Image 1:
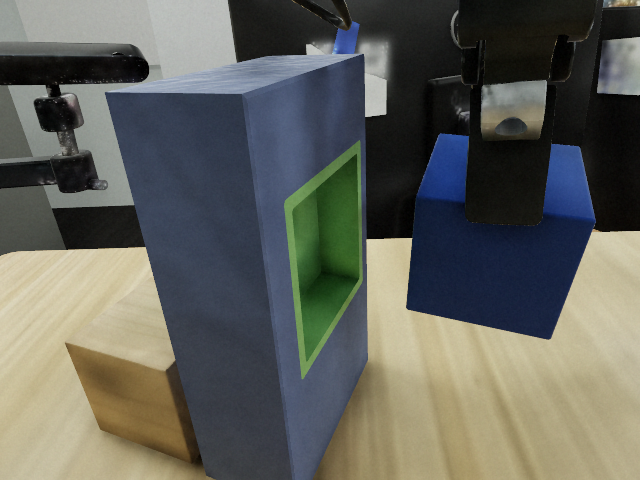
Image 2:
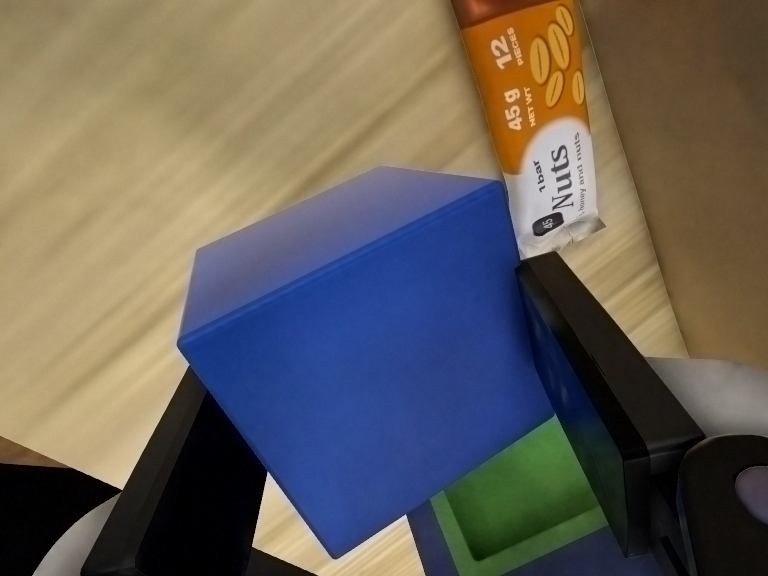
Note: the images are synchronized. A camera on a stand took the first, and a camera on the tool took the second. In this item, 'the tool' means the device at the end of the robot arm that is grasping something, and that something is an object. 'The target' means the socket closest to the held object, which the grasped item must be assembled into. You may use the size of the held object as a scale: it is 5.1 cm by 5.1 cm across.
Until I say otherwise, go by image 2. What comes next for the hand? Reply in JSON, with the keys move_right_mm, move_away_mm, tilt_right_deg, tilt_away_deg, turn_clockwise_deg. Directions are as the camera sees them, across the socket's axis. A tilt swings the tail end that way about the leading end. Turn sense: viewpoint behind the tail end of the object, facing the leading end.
{"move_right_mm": 29.7, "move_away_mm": 9.0, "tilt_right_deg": 4, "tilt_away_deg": -3, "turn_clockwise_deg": 9}
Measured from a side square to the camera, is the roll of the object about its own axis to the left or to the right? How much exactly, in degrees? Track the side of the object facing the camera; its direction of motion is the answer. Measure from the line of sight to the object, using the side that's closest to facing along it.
7° right
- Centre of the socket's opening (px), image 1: (333, 251)
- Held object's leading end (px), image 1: (422, 219)
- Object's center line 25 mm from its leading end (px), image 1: (489, 229)
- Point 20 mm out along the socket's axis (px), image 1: (387, 259)
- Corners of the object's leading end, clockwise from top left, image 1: (438, 132), (427, 235), (405, 310), (415, 196)
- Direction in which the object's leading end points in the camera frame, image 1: [-0.94, -0.17, 0.30]
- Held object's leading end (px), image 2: (400, 409)
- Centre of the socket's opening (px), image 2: (520, 422)
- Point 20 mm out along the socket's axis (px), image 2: (511, 371)
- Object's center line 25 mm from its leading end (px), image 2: (363, 329)
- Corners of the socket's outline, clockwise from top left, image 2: (402, 395), (549, 333), (694, 461), (474, 563)
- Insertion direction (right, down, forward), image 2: [0.28, 0.83, 0.49]
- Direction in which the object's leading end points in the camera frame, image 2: [0.34, 0.83, 0.44]
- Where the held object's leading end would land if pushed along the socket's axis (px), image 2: (424, 471)
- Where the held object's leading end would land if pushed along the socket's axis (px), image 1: (360, 212)
